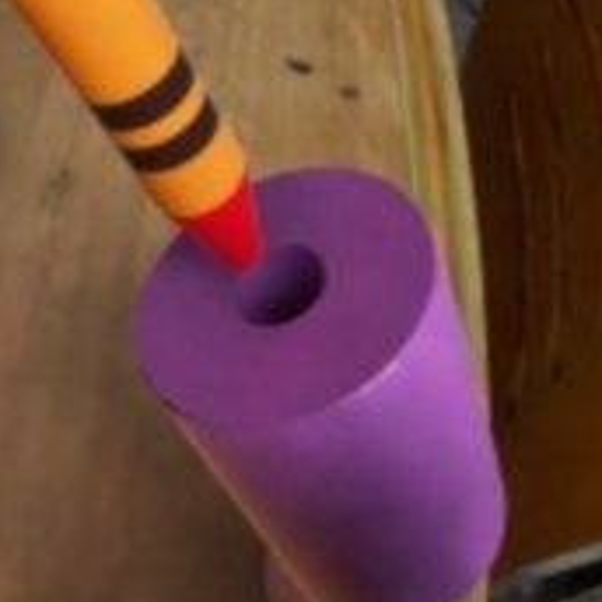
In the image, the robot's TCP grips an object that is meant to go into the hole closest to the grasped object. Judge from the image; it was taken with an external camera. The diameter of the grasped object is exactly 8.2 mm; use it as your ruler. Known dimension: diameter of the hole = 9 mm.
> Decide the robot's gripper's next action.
Tilt the object's tail end 4° further from the camera, pivoting on its leading end. Shift the object 1.4 mm to the right and 2.3 mm nearer to the camera. Then guide it straight in.
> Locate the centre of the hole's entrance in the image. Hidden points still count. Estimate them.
[278, 284]
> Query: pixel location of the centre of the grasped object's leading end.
[247, 259]
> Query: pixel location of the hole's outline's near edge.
[296, 318]
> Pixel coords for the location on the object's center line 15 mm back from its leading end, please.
[178, 145]
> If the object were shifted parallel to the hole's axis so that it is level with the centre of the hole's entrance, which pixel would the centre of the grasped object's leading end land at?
[256, 276]
